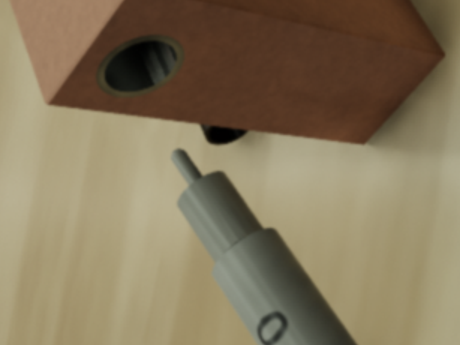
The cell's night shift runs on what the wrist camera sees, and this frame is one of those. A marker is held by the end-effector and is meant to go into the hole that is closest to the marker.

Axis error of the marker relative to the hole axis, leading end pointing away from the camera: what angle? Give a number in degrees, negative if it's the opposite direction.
-7

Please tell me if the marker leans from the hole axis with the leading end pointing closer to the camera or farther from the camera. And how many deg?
7° closer

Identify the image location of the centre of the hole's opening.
[140, 66]

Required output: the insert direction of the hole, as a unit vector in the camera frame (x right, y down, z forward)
[-0.42, -0.69, 0.58]

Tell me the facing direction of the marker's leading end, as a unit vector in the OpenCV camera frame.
[-0.58, -0.69, 0.44]

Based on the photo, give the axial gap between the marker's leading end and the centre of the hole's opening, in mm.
20.0

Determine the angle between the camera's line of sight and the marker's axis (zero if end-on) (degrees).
64

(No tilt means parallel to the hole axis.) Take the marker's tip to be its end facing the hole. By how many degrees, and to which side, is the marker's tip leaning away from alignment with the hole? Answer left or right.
10 degrees, left

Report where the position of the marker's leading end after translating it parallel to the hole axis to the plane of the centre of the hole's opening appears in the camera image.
[136, 59]

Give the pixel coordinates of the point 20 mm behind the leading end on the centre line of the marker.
[242, 249]

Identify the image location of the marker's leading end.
[174, 150]

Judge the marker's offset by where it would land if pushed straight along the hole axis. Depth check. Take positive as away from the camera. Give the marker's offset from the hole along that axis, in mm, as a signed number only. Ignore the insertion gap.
-2.4
